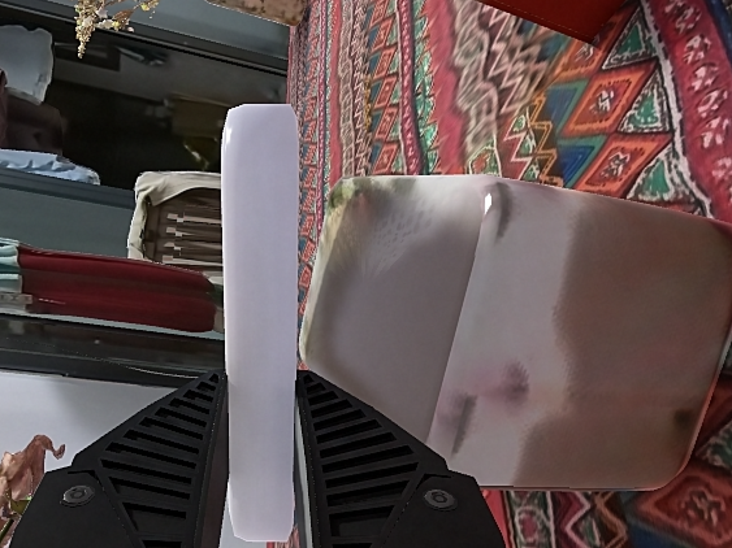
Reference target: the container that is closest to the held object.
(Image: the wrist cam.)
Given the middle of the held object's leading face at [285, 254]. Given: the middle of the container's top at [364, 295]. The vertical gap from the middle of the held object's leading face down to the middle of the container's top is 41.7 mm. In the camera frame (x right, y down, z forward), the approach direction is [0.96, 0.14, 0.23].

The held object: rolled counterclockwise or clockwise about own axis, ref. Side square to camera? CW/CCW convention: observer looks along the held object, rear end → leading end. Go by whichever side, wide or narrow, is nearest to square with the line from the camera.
Clockwise
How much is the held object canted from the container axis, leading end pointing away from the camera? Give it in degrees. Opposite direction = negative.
-13
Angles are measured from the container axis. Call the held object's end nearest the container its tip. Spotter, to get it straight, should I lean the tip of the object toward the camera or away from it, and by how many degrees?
Away from the camera, 13°
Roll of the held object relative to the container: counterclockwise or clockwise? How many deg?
Clockwise, 4 degrees
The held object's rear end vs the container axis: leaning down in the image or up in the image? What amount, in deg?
Down, 9 degrees
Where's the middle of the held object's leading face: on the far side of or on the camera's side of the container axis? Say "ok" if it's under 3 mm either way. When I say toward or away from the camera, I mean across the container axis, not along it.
Camera's side
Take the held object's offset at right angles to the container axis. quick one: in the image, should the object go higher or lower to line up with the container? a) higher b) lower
b
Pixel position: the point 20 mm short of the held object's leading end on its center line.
[233, 255]
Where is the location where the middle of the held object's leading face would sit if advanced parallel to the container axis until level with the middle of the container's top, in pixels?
[386, 271]
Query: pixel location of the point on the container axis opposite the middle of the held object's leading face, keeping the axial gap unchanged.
[270, 281]
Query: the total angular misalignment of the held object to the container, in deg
16 degrees
